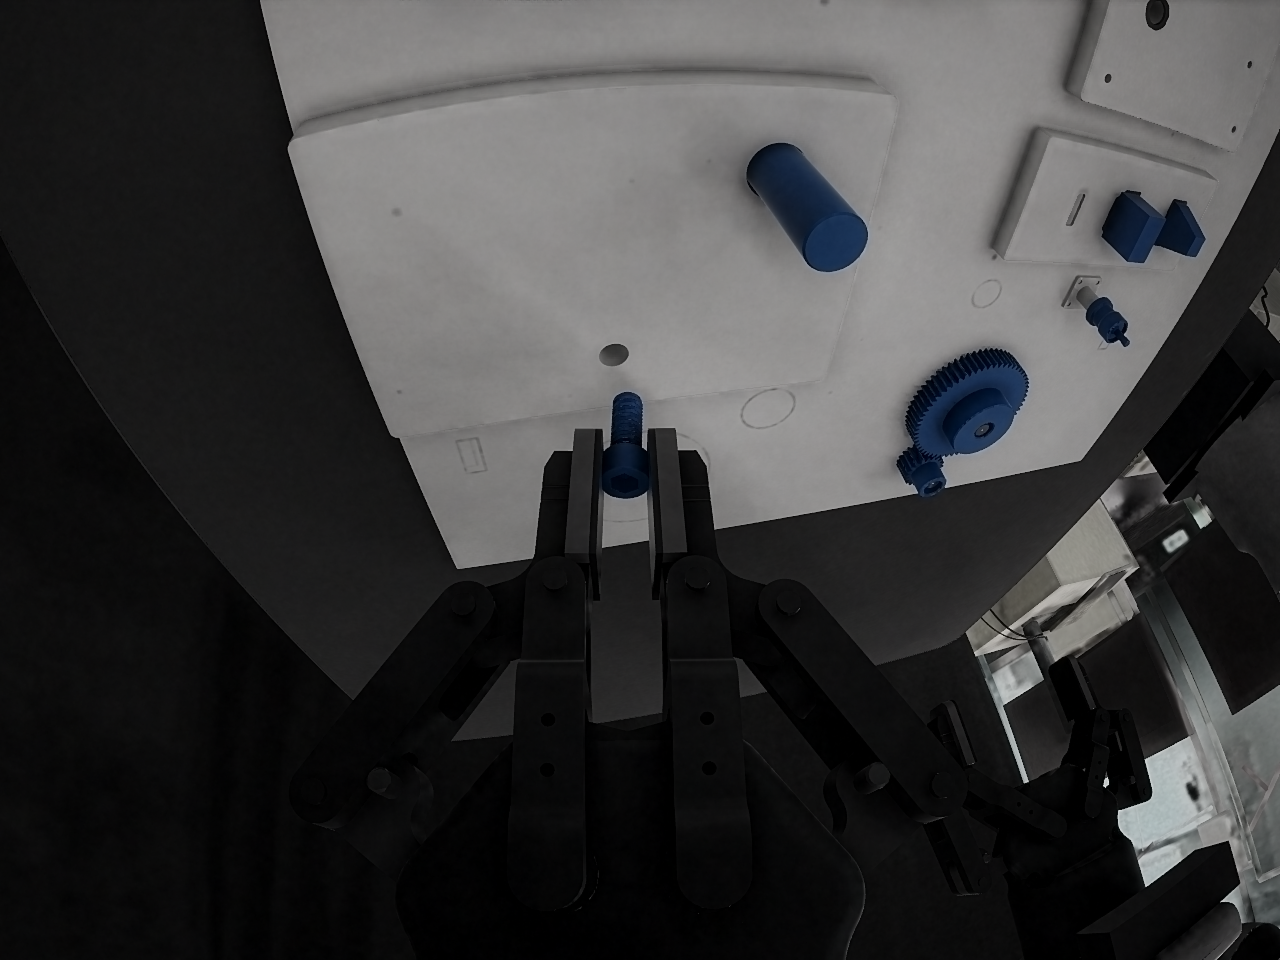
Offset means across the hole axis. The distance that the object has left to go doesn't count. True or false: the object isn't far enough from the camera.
True
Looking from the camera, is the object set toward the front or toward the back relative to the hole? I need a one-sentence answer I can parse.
It is set toward the front.
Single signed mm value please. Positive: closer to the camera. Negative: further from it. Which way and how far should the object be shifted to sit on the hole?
-4
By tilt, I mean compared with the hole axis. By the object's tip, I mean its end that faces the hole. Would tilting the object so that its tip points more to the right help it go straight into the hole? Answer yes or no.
no
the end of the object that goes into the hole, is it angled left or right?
right
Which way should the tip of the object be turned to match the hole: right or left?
Left
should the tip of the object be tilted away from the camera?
no
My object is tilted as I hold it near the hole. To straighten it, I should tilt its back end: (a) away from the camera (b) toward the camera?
a
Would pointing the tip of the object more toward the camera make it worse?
No
